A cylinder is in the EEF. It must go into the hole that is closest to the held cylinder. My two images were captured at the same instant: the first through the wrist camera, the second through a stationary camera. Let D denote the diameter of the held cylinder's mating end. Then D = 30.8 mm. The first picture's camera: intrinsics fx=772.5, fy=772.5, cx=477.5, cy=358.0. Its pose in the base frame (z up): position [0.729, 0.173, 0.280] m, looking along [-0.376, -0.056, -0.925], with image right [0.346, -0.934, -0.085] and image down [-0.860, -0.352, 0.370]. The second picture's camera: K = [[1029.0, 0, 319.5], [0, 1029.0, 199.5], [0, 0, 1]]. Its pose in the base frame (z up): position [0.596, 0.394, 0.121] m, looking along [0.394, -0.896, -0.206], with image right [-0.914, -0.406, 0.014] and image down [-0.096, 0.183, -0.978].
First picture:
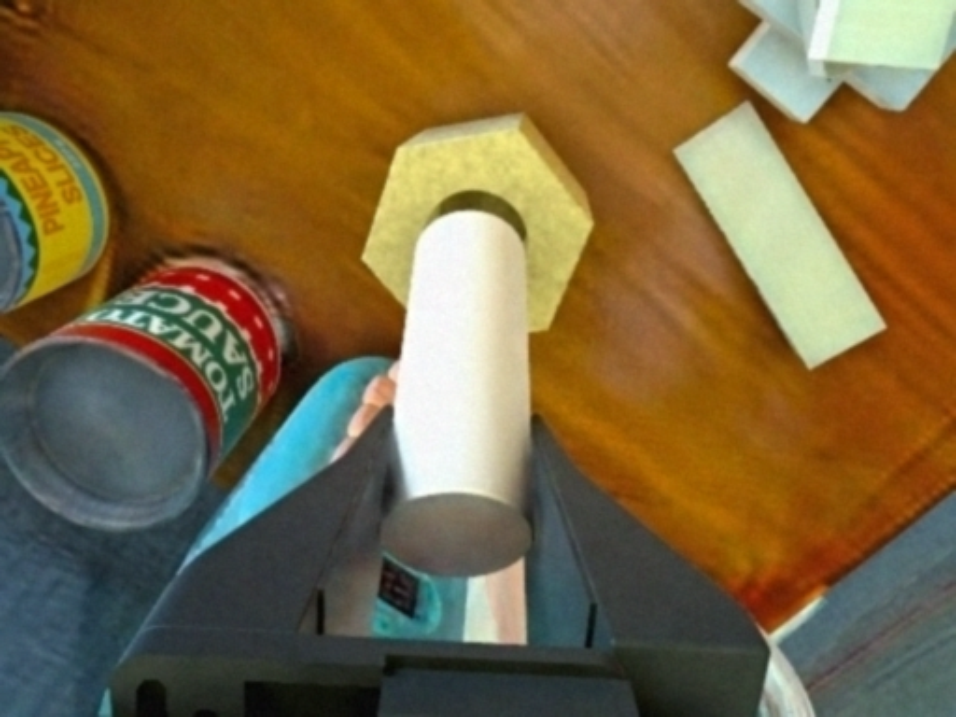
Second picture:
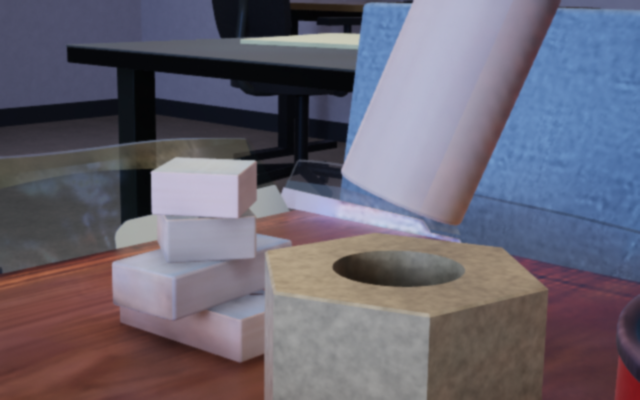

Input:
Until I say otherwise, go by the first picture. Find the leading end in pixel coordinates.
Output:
(470, 255)
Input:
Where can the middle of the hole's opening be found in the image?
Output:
(475, 242)
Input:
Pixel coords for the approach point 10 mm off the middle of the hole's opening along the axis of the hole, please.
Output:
(472, 250)
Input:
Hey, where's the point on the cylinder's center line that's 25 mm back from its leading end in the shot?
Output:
(468, 314)
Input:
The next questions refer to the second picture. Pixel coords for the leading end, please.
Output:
(399, 199)
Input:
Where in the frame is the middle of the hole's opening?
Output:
(398, 267)
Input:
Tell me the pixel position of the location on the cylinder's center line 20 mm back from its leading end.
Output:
(434, 119)
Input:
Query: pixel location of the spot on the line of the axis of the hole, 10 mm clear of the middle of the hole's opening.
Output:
(399, 226)
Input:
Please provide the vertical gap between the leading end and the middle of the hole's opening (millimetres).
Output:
16.4
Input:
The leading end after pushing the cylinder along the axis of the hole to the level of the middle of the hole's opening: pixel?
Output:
(397, 267)
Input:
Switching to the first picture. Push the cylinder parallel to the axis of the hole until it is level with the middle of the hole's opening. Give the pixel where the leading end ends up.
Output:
(475, 241)
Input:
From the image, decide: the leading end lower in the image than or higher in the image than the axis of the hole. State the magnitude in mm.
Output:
0.3 mm higher
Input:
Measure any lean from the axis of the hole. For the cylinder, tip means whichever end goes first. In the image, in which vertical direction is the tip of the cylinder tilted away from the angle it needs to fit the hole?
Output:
Up
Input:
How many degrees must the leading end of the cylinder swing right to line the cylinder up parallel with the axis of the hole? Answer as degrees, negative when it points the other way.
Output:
4
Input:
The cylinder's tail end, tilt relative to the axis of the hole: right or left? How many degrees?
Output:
4° right
